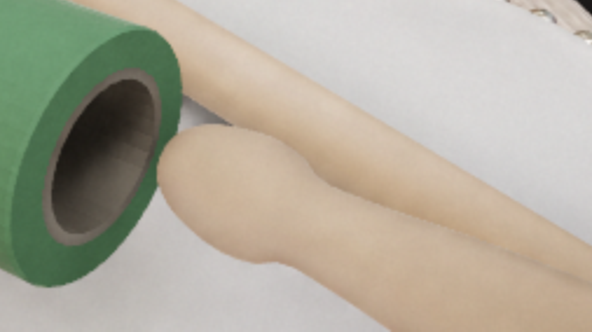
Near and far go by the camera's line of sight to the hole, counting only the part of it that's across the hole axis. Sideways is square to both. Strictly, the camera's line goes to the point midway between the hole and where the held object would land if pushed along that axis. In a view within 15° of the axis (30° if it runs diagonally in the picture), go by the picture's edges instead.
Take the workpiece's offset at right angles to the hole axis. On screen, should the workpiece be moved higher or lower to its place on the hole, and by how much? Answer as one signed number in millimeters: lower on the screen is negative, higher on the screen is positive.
-2.7 mm

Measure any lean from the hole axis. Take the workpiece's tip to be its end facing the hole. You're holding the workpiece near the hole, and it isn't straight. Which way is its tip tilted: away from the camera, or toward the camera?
toward

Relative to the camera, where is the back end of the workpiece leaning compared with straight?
Away from the camera

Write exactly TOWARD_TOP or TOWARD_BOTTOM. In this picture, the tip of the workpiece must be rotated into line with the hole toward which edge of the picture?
TOWARD_BOTTOM

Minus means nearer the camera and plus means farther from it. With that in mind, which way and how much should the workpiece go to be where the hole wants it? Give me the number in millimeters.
-1.7 mm

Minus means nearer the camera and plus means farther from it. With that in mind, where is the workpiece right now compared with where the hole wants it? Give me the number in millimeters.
+1.7 mm
